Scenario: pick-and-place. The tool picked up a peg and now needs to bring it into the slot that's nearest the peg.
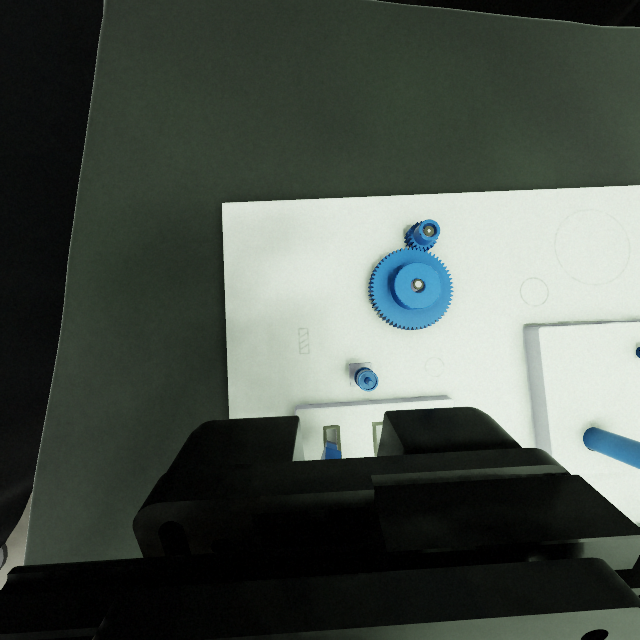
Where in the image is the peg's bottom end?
(327, 454)
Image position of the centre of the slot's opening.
(332, 442)
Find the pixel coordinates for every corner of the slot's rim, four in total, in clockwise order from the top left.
(326, 429), (336, 428), (338, 456), (327, 457)
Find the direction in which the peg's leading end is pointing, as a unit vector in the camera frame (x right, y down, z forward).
[-0.02, -0.09, 1.00]
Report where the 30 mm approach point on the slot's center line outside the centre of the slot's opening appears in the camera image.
(335, 464)
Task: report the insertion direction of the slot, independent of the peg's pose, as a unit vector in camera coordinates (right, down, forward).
[-0.02, 0.06, 1.00]
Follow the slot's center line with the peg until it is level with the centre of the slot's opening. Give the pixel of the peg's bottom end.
(325, 441)
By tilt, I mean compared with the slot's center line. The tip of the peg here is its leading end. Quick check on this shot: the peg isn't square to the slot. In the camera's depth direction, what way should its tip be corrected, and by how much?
Away from the camera, 8°
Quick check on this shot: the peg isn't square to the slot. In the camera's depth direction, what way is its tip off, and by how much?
Toward the camera, 8°
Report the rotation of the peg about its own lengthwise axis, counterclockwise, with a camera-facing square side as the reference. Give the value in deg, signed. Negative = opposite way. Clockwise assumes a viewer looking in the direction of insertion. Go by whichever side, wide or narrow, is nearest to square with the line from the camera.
-21
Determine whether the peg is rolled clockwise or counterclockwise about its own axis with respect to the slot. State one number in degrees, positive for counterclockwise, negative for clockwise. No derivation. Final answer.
-20
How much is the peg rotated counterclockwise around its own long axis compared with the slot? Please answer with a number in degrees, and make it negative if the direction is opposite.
-20
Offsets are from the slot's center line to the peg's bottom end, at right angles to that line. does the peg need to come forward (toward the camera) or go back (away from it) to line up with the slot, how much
back, 2 mm
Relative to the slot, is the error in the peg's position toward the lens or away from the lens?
Toward the lens
